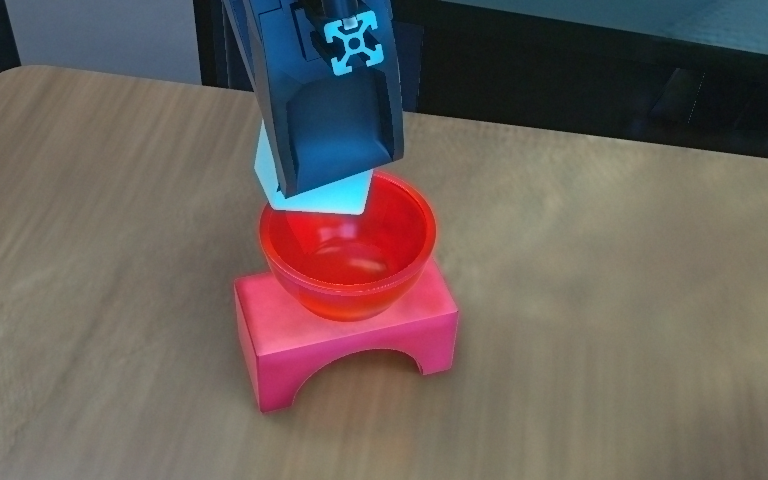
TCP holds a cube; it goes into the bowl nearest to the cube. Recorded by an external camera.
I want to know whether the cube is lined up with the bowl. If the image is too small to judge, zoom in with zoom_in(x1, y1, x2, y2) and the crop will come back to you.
zoom_in(120, 10, 590, 480)
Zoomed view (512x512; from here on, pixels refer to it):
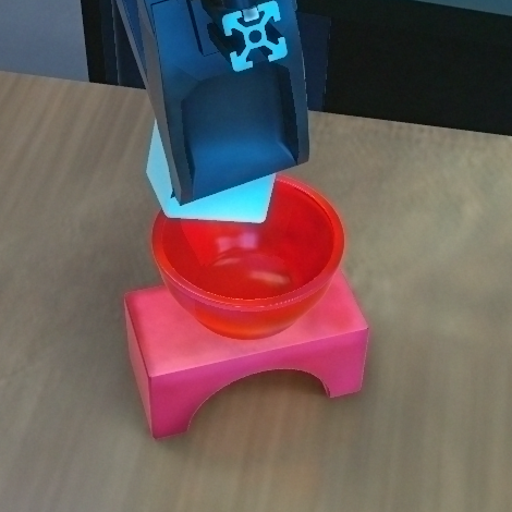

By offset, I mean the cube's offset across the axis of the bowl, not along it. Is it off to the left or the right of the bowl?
left

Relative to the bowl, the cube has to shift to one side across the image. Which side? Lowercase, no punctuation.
right

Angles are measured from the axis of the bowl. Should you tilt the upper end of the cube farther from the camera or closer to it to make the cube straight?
closer

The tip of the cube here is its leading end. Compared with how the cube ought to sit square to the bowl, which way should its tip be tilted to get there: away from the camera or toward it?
Away from the camera

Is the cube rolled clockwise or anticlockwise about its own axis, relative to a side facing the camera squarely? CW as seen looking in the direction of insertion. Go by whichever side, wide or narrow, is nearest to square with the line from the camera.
anticlockwise

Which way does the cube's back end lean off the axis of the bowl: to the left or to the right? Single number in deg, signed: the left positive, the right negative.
-11

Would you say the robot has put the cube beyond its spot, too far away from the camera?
No

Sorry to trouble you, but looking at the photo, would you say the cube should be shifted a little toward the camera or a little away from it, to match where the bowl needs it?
away
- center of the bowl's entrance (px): (248, 234)
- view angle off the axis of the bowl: 45°
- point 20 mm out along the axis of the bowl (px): (249, 173)
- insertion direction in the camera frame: [-0.04, 0.70, 0.72]
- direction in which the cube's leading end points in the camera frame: [-0.21, 0.88, 0.43]
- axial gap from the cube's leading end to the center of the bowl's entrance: 13.8 mm
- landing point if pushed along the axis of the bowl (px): (204, 240)
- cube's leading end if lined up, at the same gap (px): (249, 192)
